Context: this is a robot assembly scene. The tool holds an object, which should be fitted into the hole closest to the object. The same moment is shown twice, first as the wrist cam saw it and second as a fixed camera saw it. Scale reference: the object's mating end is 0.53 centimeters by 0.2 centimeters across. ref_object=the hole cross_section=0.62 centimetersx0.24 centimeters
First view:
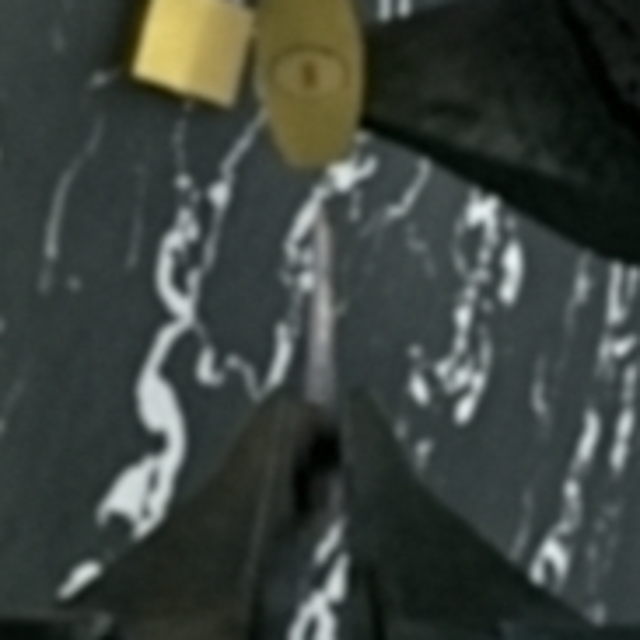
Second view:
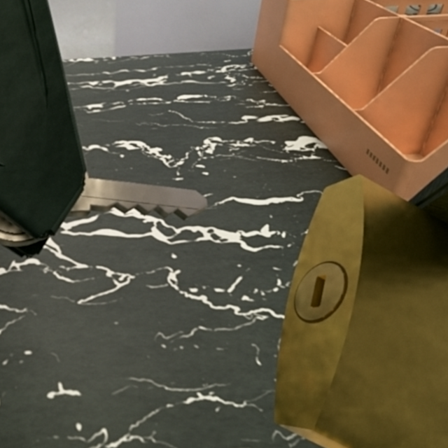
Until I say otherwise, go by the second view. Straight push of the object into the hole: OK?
Not yet. Swing the object's back end 19° up in the image and 10° away from the camera, pivoting on its leading end. Roll it 12° clockwise, as seen from its back end. Shift the object 0.4 cm down in the image and 0.1 cm away from the camera. Then push it straight in.
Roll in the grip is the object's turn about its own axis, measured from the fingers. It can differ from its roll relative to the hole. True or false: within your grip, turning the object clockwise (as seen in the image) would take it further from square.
False
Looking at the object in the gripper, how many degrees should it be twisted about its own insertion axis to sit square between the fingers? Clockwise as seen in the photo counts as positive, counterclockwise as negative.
15°
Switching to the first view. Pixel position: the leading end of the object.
x=322, y=208
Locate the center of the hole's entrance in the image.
x=309, y=74
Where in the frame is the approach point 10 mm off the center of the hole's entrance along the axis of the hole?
x=307, y=127
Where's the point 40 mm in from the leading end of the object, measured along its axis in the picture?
x=317, y=527
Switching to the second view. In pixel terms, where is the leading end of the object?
x=204, y=203
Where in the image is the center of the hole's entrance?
x=318, y=291
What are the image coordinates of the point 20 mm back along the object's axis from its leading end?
x=92, y=191
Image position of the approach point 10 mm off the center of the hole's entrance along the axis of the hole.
x=270, y=266
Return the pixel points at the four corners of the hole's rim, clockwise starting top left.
x=316, y=276, x=326, y=274, x=320, y=306, x=310, y=308
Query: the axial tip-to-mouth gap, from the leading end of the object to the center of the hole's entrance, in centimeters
2.6 cm
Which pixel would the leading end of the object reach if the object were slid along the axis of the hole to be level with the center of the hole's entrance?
x=334, y=271
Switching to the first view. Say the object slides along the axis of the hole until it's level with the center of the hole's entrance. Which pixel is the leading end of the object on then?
x=327, y=60
